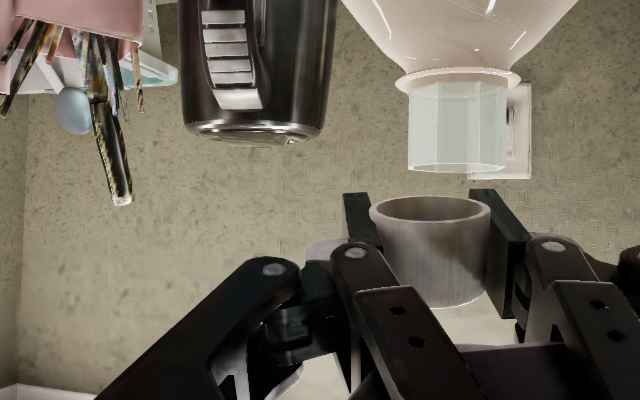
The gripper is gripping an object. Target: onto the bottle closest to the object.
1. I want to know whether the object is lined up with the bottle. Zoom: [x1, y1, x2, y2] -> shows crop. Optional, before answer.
[320, 50, 580, 310]
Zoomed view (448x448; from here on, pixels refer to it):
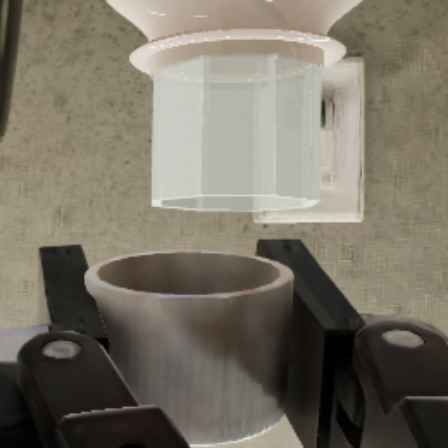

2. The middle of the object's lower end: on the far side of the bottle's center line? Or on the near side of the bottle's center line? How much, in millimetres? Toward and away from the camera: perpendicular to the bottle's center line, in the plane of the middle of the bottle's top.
Can't tell exactly from this view: somewhere between 10 mm to the near side and 2 mm to the far side. A closer look or another angle would help.

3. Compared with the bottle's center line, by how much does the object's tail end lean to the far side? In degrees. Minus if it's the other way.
16

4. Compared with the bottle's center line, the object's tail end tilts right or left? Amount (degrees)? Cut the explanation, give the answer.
0 degrees

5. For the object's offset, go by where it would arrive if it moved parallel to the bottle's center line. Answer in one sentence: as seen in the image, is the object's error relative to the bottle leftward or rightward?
Its error is leftward.

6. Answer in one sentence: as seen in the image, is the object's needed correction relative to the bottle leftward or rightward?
Its needed correction is rightward.
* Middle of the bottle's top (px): [231, 203]
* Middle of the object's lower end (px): [187, 270]
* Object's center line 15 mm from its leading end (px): [186, 361]
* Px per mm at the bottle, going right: 6.5
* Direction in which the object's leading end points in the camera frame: [-0.03, -0.97, -0.23]
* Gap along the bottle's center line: 11 mm
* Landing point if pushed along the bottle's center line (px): [188, 202]
